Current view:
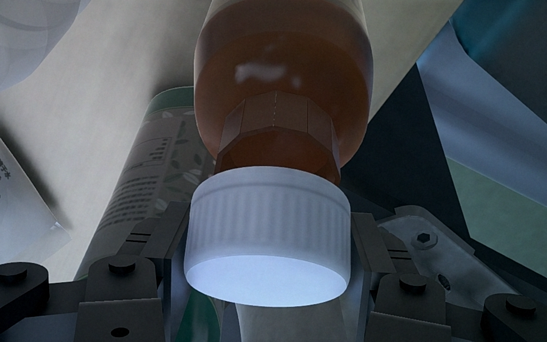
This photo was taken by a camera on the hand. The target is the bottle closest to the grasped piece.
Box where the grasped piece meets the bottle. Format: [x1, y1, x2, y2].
[100, 72, 370, 342]
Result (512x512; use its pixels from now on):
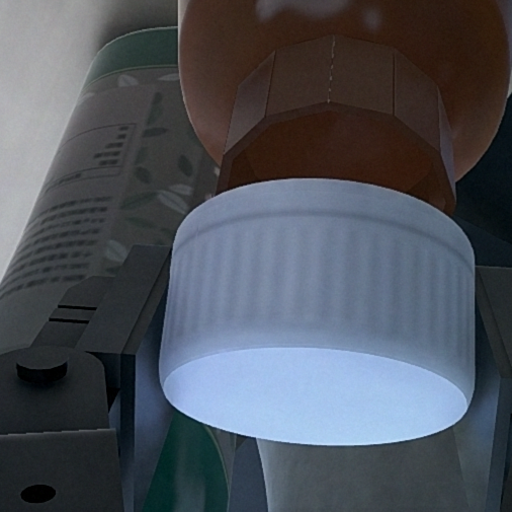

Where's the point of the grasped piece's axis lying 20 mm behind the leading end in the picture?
(315, 395)

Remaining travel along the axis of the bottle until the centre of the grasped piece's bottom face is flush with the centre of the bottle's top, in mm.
9 mm

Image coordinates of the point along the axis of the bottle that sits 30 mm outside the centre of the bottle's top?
(322, 362)

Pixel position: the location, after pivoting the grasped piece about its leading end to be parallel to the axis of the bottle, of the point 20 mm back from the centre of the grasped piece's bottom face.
(315, 357)

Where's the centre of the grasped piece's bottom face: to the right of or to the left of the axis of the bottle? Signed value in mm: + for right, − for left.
-1

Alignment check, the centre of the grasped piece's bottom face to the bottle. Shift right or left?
Right

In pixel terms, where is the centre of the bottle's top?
(333, 203)

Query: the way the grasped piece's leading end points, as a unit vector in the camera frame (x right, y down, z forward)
[0.05, -0.88, 0.48]

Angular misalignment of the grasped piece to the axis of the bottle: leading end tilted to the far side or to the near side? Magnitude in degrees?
Near side, 24°

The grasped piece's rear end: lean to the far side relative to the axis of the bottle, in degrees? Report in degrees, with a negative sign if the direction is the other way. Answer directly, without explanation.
24

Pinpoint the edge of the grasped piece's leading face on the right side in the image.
(472, 256)

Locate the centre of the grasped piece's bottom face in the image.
(324, 247)

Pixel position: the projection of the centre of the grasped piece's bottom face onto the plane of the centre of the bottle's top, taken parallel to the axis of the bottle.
(328, 202)
